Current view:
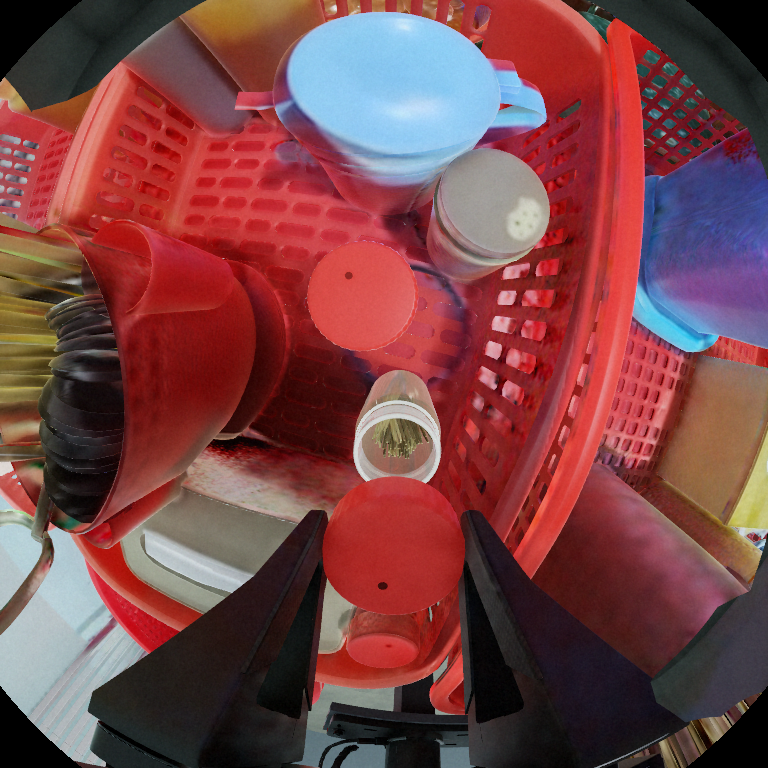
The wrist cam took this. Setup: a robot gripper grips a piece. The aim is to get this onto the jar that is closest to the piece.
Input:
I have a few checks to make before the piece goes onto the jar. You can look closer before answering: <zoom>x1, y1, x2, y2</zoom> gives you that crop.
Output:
<zoom>270, 360, 520, 610</zoom>
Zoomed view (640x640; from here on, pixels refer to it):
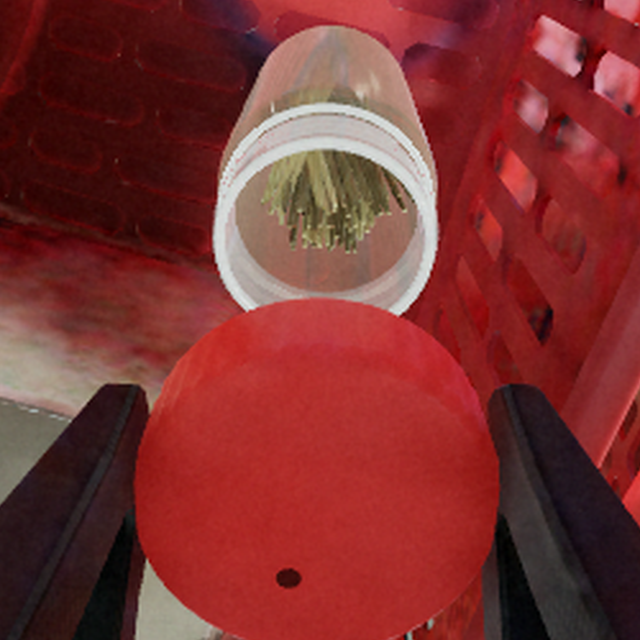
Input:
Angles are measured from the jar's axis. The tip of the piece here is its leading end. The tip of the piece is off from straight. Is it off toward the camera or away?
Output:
away
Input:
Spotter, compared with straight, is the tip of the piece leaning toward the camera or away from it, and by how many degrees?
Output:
Away from the camera, 9°
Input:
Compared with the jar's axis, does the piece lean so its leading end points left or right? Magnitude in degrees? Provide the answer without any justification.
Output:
Left, 1°
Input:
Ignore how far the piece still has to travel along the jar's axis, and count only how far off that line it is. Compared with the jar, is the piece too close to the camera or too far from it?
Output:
Too far
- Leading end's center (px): (317, 453)
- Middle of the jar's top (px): (324, 245)
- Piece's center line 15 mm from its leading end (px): (316, 513)
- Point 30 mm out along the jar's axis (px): (319, 341)
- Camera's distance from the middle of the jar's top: 13.3 cm
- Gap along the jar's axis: 32.0 mm
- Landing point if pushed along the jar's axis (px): (322, 334)
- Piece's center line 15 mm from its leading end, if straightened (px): (313, 529)
